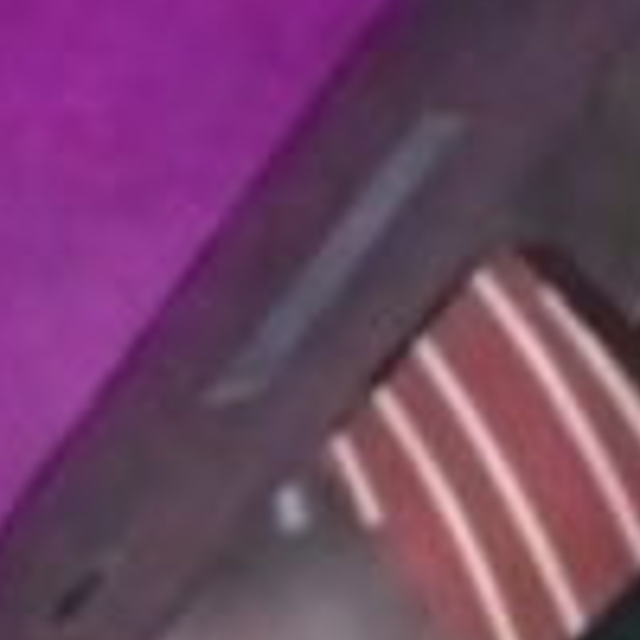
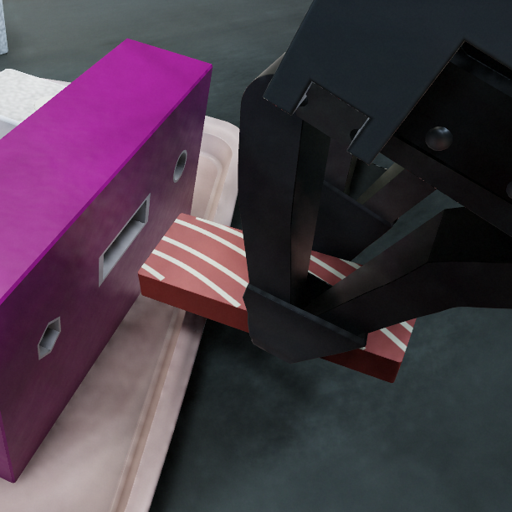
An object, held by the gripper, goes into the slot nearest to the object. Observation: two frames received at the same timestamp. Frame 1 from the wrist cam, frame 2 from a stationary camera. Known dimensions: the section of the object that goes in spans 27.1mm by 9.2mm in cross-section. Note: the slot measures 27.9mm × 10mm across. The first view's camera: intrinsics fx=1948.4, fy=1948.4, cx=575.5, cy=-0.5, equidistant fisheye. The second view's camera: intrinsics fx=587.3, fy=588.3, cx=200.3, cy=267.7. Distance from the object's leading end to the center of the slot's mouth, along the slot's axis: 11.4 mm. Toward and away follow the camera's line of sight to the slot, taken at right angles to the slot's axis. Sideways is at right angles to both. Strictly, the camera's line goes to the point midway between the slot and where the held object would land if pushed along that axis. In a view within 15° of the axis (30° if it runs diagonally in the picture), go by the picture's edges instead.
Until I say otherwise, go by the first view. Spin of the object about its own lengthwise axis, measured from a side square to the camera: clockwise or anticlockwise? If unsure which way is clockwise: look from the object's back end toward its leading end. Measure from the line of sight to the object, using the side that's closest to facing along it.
Anticlockwise

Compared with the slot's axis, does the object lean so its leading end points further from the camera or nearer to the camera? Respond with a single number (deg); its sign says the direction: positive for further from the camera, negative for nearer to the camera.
6

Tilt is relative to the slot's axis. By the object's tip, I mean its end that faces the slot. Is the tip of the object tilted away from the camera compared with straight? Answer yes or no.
yes

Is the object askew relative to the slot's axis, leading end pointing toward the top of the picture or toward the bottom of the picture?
Up

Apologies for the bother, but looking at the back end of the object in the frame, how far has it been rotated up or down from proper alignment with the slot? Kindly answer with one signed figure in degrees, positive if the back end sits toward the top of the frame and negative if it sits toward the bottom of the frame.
-7°

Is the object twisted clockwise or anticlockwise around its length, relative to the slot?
Anticlockwise
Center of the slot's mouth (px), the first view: (336, 261)
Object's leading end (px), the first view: (432, 348)
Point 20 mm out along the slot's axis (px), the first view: (506, 414)
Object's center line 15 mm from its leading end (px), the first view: (544, 478)
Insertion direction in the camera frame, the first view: [-0.74, -0.62, 0.26]
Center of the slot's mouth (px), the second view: (125, 237)
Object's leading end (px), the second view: (160, 252)
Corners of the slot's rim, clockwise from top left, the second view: (146, 199), (144, 223), (103, 279), (103, 254)
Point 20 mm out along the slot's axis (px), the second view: (187, 261)
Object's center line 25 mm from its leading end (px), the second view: (238, 277)
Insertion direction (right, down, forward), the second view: [-0.92, -0.34, 0.17]
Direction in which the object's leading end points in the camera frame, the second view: [-0.90, -0.29, 0.33]
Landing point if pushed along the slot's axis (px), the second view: (125, 239)
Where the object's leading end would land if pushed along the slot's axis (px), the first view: (336, 262)

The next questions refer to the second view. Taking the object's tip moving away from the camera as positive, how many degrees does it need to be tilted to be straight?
-9°

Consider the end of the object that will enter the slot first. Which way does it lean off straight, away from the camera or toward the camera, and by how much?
Away from the camera, 9°
